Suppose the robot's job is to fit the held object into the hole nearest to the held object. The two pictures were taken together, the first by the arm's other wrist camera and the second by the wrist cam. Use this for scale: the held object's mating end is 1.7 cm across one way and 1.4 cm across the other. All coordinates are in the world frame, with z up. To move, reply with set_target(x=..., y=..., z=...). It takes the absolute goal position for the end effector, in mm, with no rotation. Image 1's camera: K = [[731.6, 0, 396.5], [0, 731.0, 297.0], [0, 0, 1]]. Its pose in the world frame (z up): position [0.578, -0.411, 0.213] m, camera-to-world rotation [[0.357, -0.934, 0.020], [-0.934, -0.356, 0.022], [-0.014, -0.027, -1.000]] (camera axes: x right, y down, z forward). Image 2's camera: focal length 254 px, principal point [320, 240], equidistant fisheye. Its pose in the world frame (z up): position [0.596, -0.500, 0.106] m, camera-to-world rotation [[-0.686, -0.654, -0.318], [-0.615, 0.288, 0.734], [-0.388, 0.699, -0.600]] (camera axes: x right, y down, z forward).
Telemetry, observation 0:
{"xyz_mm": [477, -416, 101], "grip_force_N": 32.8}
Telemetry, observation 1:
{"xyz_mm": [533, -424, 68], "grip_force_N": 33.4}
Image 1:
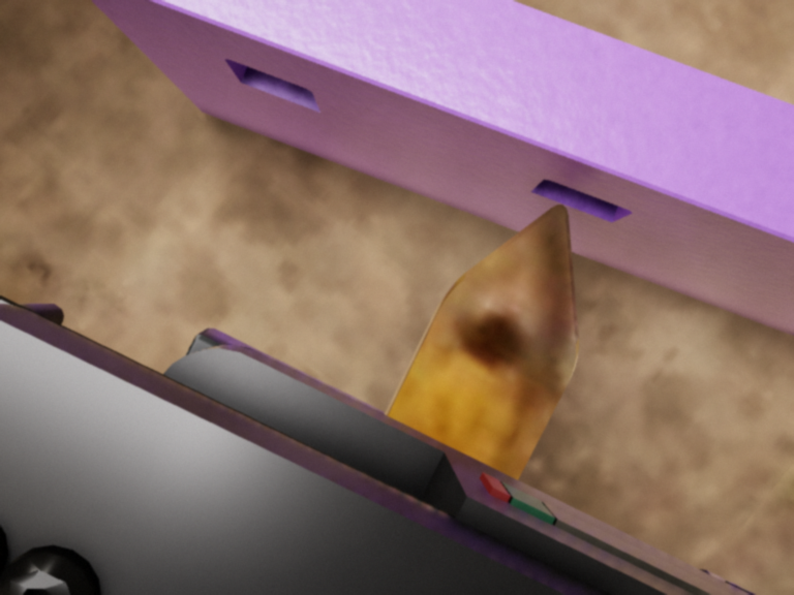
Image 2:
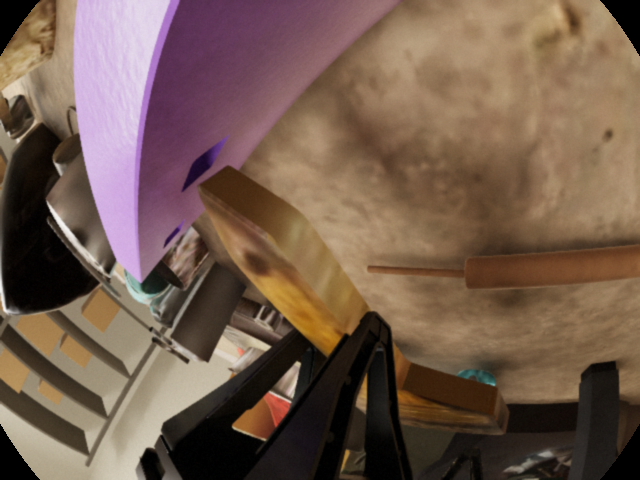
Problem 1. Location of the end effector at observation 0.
[477, -416, 101]
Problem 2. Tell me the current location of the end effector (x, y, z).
[533, -424, 68]
